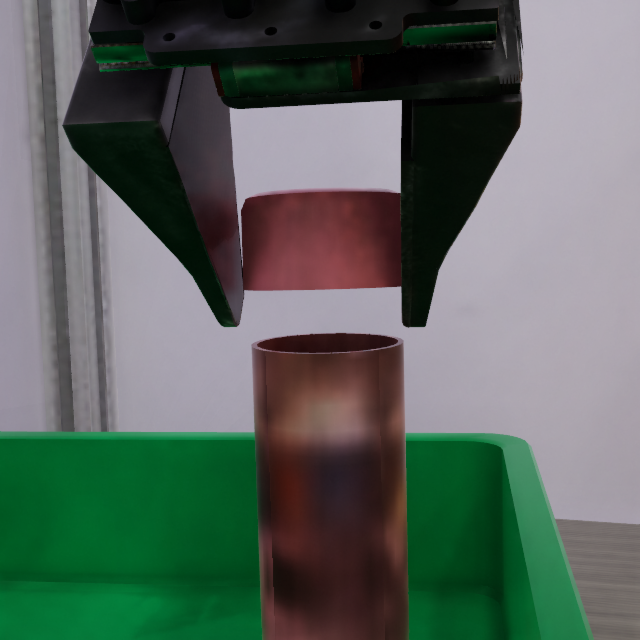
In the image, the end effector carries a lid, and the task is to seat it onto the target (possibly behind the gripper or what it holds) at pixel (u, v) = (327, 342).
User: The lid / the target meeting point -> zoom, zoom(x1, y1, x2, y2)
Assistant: zoom(210, 180, 460, 430)
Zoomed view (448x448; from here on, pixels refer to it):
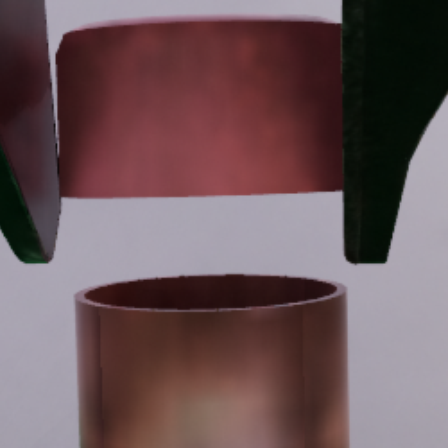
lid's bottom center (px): (209, 192)
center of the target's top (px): (210, 291)
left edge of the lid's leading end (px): (60, 196)
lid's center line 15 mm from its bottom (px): (206, 91)
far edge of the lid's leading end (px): (209, 189)
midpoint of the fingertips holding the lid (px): (216, 186)
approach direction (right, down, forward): [0.03, 0.99, 0.11]
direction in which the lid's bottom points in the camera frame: [0.03, 1.00, 0.05]
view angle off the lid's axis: 89°
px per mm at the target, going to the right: 6.6
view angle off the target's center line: 82°
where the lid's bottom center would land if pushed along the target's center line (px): (212, 294)

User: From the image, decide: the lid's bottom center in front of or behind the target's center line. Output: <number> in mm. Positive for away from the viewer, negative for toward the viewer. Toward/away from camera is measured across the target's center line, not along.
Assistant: -3.5

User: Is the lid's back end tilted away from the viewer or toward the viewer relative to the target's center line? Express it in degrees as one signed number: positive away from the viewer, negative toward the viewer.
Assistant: +3

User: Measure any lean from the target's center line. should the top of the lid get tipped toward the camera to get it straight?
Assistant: yes
